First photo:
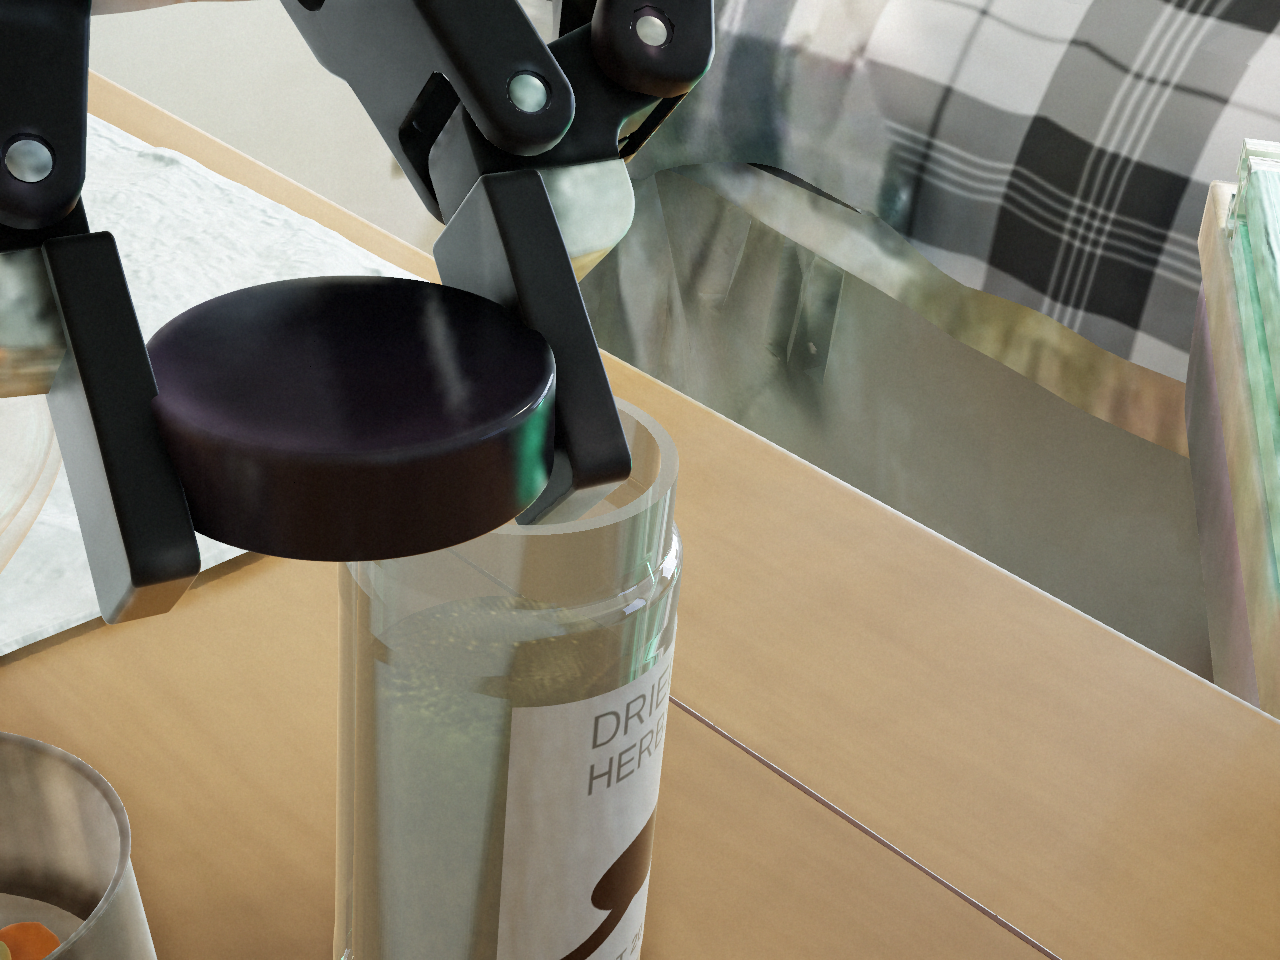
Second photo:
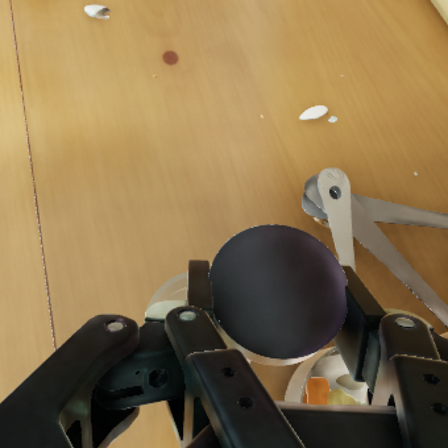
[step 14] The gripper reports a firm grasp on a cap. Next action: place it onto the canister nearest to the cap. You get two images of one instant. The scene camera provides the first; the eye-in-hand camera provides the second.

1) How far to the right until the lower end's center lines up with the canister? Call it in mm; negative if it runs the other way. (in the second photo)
-20.9
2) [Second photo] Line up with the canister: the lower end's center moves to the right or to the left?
Left
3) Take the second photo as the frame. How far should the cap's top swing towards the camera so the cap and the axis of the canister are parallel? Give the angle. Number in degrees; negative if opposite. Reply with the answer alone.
-1
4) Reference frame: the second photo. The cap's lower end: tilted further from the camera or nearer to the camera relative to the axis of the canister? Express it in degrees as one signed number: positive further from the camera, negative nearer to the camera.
1
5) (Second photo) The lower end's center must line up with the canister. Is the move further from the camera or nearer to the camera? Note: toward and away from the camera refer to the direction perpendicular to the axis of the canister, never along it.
Nearer
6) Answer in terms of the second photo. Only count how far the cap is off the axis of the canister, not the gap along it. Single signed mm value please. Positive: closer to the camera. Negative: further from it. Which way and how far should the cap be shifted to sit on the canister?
13.0
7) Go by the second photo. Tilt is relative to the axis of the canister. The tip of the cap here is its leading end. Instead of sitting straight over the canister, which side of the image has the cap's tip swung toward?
Left
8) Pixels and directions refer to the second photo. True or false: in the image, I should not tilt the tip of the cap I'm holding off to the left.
True
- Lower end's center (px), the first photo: [350, 456]
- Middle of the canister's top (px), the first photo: [517, 449]
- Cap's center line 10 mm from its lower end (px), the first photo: [348, 374]
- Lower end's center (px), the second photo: [271, 298]
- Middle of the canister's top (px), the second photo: [200, 322]
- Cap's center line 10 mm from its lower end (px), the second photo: [277, 288]
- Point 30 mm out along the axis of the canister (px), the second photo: [201, 294]
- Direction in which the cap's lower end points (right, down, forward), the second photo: [0.01, 0.42, 0.91]
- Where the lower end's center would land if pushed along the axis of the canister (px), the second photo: [268, 304]
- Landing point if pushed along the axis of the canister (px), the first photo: [350, 514]
